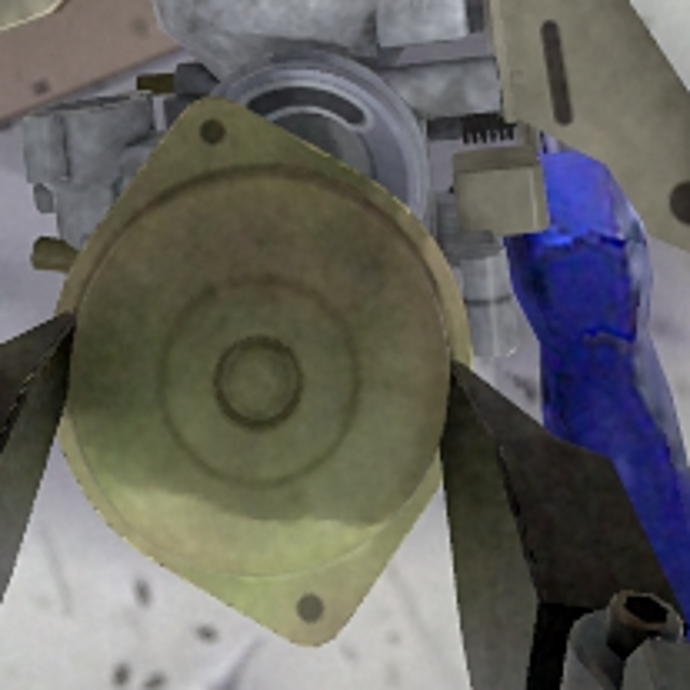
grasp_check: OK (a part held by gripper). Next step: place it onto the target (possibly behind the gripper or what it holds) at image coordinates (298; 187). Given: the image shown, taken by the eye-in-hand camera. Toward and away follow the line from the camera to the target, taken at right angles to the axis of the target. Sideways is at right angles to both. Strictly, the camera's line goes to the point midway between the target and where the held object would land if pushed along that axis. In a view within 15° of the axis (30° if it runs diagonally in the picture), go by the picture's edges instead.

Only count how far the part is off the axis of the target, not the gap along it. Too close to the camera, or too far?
Too far.
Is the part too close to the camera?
No.
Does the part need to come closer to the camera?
Yes.
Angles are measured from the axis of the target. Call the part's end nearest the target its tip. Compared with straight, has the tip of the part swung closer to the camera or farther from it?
farther
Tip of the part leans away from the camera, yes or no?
Yes
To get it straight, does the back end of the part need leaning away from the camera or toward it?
Away from the camera
